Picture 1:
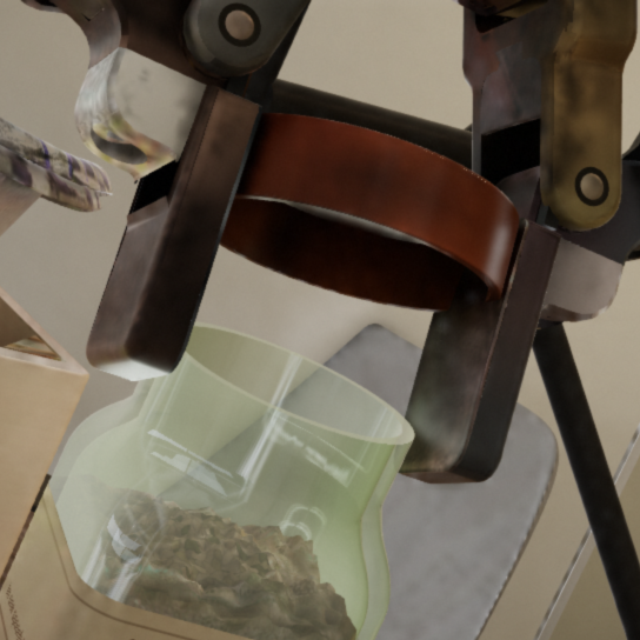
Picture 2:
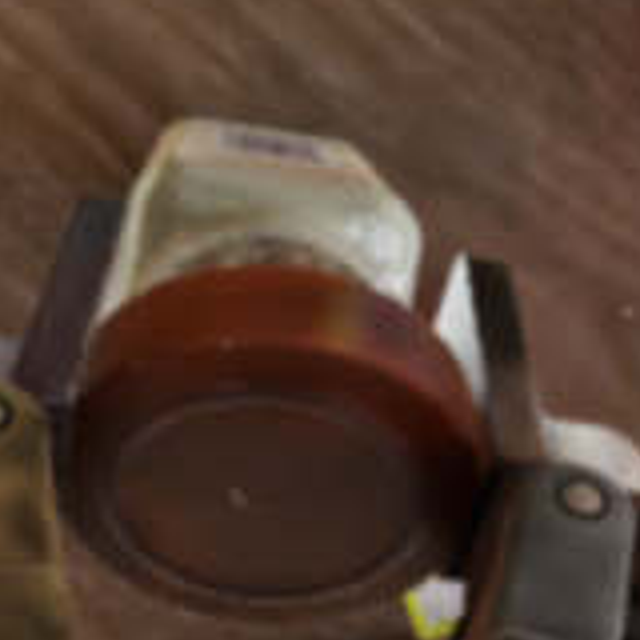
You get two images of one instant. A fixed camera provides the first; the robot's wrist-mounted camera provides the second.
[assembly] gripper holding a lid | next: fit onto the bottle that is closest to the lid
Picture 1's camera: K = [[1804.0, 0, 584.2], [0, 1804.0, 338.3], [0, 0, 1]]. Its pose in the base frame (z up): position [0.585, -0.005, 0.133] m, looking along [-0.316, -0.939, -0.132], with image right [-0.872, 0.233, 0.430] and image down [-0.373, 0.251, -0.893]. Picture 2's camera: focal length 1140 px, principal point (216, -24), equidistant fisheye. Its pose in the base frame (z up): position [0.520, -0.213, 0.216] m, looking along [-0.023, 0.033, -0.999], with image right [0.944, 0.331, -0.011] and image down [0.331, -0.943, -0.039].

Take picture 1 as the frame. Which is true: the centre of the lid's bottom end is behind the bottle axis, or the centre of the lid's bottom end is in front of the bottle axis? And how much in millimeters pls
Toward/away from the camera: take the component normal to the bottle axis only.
behind, 0.3 mm
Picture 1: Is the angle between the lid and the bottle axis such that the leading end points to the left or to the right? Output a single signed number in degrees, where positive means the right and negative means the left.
8
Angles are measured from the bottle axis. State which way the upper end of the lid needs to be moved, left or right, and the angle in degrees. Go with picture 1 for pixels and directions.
Right, 8 degrees
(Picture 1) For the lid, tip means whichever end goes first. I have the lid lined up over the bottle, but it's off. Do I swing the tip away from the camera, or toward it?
Away from the camera.
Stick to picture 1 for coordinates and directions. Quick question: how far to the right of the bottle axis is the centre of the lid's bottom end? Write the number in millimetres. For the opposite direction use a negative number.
-0.4
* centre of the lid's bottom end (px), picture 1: (343, 257)
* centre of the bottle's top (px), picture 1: (290, 380)
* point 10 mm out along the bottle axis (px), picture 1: (319, 317)
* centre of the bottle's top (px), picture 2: (263, 369)
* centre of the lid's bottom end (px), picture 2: (270, 425)
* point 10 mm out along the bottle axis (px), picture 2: (265, 394)
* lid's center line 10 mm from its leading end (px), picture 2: (265, 490)
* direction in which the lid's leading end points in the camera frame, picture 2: [0.08, -0.37, 0.93]
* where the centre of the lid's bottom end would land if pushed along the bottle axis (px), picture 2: (264, 373)
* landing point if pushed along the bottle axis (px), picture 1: (288, 379)
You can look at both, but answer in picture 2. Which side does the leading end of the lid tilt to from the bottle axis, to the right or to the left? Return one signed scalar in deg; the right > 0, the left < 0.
7
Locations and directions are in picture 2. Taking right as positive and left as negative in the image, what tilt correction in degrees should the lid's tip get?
-7°
